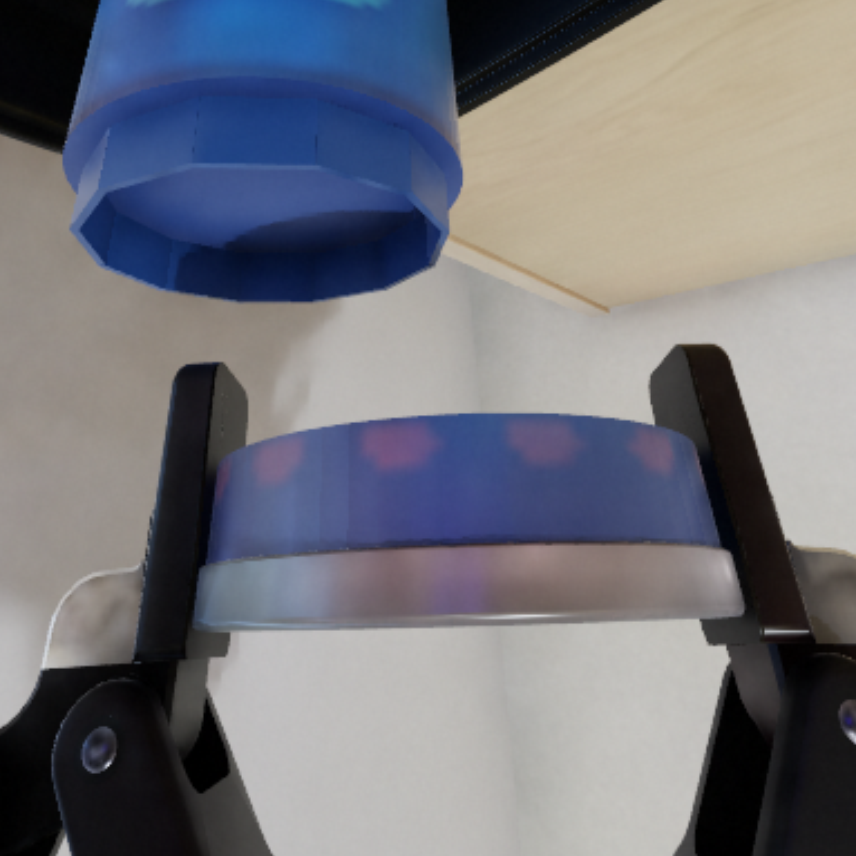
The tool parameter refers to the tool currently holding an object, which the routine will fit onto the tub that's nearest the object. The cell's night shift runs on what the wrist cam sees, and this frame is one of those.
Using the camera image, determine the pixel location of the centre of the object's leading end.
(452, 470)
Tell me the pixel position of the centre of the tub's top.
(268, 250)
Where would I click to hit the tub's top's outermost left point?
(83, 253)
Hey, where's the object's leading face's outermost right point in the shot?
(676, 466)
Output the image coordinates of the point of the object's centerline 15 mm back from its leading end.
(460, 581)
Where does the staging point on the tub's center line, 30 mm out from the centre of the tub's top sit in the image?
(258, 426)
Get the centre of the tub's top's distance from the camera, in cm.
12.5 cm
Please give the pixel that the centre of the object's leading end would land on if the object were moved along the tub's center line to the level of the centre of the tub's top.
(437, 250)
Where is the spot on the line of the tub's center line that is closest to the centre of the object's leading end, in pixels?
(255, 477)
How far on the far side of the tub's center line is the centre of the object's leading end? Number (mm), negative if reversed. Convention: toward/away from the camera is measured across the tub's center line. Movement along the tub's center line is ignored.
1
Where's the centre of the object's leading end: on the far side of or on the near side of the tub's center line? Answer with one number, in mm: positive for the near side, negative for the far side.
-1
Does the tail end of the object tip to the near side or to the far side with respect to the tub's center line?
Near side
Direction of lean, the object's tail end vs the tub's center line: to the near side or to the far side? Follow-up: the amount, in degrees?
Near side, 5°
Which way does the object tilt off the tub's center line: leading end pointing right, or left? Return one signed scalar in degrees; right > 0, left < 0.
1
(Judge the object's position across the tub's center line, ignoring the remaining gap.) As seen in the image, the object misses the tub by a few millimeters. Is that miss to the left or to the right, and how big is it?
To the right, 31 mm
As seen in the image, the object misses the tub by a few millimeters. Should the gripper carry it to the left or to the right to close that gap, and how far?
To the left, 31 mm
